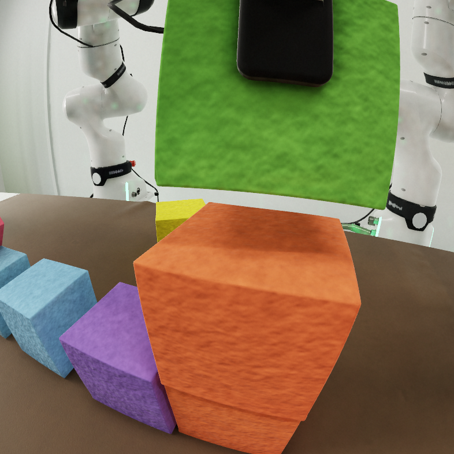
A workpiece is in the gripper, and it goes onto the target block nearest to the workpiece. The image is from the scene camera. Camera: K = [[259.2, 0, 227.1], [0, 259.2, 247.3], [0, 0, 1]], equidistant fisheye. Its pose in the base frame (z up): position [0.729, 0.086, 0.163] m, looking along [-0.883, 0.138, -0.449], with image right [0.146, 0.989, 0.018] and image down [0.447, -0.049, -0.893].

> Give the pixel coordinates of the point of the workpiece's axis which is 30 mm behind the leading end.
(275, 97)
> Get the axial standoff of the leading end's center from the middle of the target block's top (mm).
17 mm
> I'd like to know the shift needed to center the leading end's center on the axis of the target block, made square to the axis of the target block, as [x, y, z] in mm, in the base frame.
[10.2, -4.3, 0.0]
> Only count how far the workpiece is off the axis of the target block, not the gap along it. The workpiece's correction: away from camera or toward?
Toward the camera.
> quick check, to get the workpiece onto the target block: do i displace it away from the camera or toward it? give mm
toward the camera, 11 mm
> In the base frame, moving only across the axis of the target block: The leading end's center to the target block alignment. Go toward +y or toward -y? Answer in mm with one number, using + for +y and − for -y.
-4
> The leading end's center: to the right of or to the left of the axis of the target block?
Right
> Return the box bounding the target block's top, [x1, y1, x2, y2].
[130, 201, 365, 304]
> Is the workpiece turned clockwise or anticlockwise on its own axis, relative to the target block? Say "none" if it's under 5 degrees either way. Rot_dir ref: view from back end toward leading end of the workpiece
Anticlockwise
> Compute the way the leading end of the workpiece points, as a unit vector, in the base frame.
[0.05, -0.06, -1.00]
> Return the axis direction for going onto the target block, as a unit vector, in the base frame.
[0.00, 0.00, -1.00]
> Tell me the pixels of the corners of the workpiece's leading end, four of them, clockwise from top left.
(155, 186), (200, 165), (326, 178), (386, 211)
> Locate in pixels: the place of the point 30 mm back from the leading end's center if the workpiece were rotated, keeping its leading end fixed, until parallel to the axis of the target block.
(272, 95)
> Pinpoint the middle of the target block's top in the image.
(261, 234)
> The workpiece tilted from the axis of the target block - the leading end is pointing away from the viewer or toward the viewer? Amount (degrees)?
Toward, 4 degrees
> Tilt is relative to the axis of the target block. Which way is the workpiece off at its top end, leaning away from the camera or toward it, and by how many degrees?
Away from the camera, 4°
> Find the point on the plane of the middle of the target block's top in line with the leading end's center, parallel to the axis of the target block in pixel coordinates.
(265, 223)
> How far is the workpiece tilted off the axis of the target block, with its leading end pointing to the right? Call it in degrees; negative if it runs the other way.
-2
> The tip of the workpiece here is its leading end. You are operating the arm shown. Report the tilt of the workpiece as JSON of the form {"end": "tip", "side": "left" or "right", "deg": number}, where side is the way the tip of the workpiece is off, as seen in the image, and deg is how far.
{"end": "tip", "side": "left", "deg": 2}
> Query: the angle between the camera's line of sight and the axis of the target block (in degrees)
67 degrees
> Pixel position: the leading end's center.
(268, 179)
